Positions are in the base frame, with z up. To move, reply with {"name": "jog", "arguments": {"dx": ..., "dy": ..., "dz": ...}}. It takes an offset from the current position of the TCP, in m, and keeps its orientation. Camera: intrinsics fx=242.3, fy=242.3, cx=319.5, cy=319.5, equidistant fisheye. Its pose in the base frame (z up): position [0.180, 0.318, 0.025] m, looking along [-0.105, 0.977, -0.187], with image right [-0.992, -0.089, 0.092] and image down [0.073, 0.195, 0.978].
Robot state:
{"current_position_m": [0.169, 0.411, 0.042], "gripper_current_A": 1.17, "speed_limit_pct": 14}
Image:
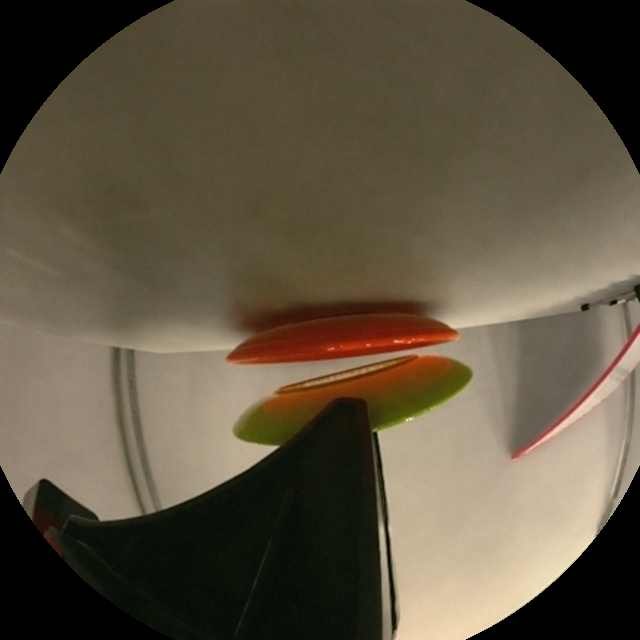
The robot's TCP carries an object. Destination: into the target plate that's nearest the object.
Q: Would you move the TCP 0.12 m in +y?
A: {"name": "jog", "arguments": {"dx": 0.000, "dy": 0.120, "dz": 0.000}}

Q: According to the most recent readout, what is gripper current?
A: 1.17 A
